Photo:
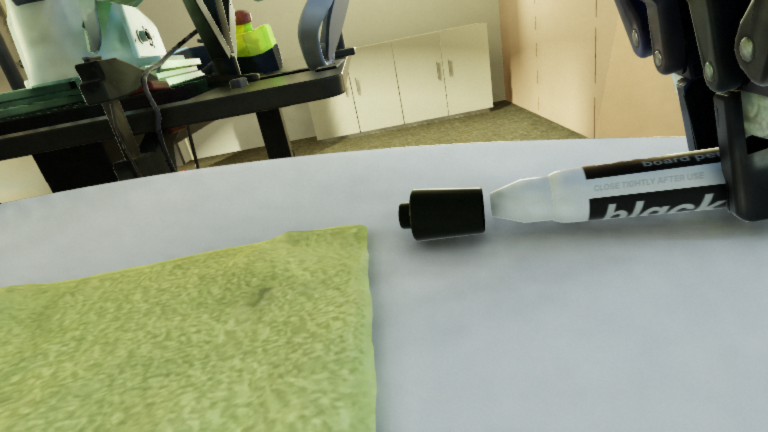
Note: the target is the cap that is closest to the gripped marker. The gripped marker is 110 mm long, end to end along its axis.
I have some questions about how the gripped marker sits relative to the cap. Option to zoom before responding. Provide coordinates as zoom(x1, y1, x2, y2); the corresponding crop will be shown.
zoom(450, 100, 670, 320)
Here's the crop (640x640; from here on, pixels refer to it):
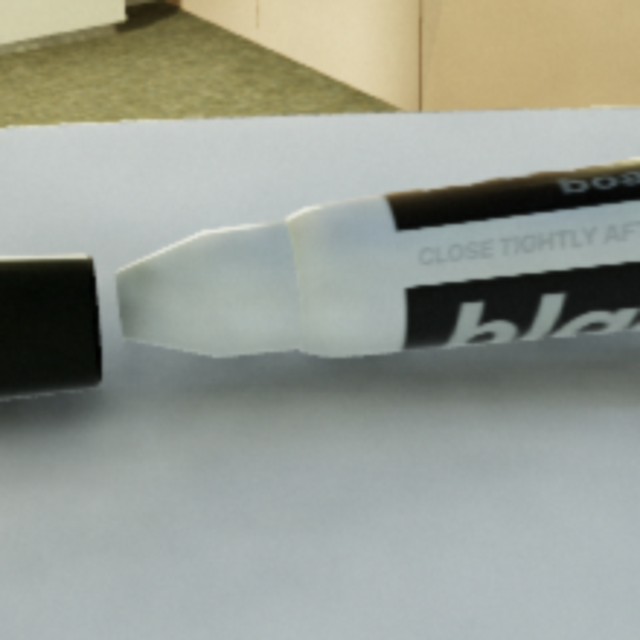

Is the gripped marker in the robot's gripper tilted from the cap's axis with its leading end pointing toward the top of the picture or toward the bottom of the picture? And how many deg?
2° down

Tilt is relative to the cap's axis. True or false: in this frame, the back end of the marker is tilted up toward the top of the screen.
True

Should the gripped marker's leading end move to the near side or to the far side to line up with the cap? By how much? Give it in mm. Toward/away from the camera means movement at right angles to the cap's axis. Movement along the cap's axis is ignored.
Unclear from this view: probably between 22.0 mm to the near side and 3.0 mm to the far side. A closer look or another angle would help.
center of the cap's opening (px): x=94, y=321
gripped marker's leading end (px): x=119, y=304
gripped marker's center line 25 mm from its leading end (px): x=353, y=277
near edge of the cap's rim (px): x=90, y=322
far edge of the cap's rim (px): x=97, y=320
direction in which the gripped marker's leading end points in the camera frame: [-0.95, 0.11, 0.29]
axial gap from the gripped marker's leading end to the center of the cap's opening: 2.8 mm
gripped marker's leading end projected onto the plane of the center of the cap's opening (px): x=94, y=306
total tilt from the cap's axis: 3°
